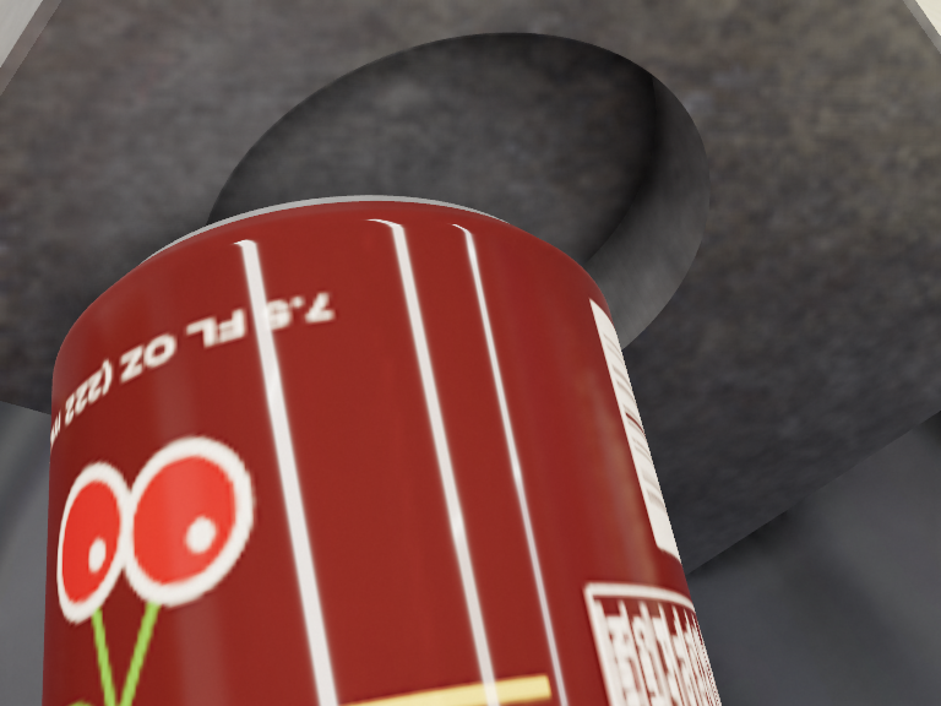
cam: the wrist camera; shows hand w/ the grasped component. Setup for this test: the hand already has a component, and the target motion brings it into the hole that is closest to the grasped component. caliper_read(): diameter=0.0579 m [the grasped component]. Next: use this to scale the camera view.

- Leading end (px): [340, 334]
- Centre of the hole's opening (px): [465, 270]
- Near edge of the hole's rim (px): [418, 45]
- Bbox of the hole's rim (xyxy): [198, 34, 709, 431]
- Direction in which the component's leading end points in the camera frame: [-0.17, -0.87, 0.46]
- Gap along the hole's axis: 6.2 mm
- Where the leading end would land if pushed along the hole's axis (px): [332, 295]
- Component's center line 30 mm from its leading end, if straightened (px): [395, 574]

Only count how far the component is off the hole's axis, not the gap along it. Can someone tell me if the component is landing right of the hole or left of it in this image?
It's landing left of it.

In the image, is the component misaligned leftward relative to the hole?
Yes

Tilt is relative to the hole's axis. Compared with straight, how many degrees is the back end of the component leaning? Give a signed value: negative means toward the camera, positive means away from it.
+12°

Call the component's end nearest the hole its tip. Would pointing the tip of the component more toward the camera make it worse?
Yes
